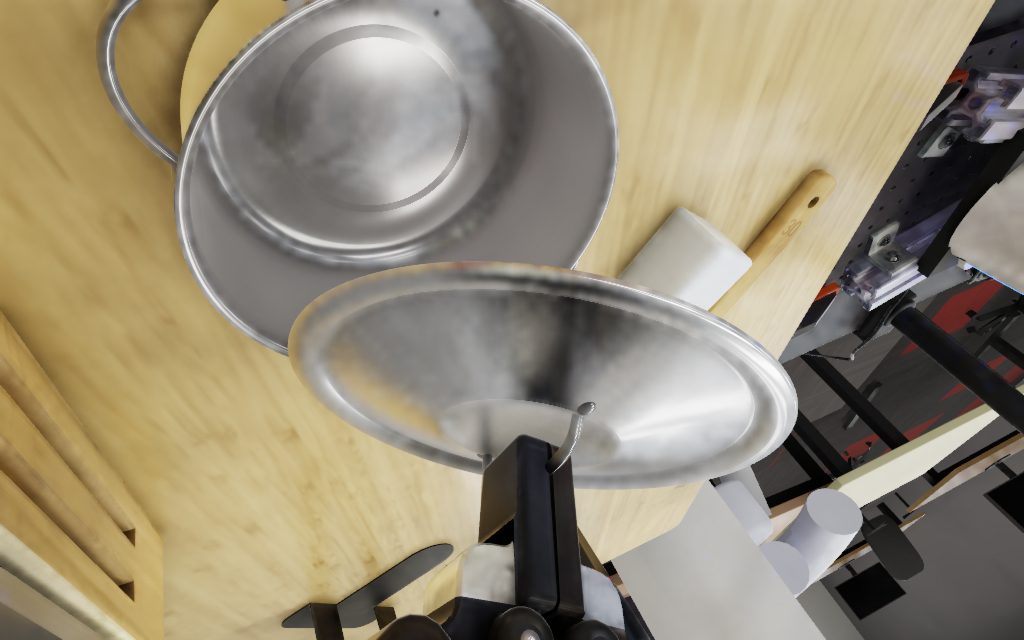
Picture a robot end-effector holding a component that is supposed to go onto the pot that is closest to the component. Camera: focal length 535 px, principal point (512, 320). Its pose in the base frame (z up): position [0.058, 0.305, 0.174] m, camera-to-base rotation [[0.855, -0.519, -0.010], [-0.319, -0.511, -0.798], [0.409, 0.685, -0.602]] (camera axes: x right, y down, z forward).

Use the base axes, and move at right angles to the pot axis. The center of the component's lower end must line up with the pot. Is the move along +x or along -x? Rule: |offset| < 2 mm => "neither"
neither
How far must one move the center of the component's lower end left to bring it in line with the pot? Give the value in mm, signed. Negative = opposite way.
+0.3
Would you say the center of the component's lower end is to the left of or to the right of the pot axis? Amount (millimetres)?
0.3 mm right
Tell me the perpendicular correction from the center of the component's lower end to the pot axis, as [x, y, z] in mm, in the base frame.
[1.5, 26.1, 0.0]
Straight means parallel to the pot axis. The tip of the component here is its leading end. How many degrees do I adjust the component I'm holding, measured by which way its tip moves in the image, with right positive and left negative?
-34°
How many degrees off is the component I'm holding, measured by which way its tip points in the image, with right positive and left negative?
34°
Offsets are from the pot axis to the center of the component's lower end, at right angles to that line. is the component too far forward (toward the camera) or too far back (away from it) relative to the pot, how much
too far back, 26.2 mm
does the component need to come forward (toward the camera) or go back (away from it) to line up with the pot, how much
forward, 26.2 mm
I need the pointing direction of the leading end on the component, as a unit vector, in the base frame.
[0.55, -0.04, -0.83]
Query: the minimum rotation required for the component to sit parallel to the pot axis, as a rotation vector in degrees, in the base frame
[2, 34, 0]
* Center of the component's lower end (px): (531, 405)
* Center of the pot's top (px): (430, 223)
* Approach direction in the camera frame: [-0.41, -0.69, 0.60]
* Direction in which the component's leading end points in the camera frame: [0.15, -0.84, 0.53]
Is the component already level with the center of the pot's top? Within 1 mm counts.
No
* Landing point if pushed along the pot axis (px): (462, 279)
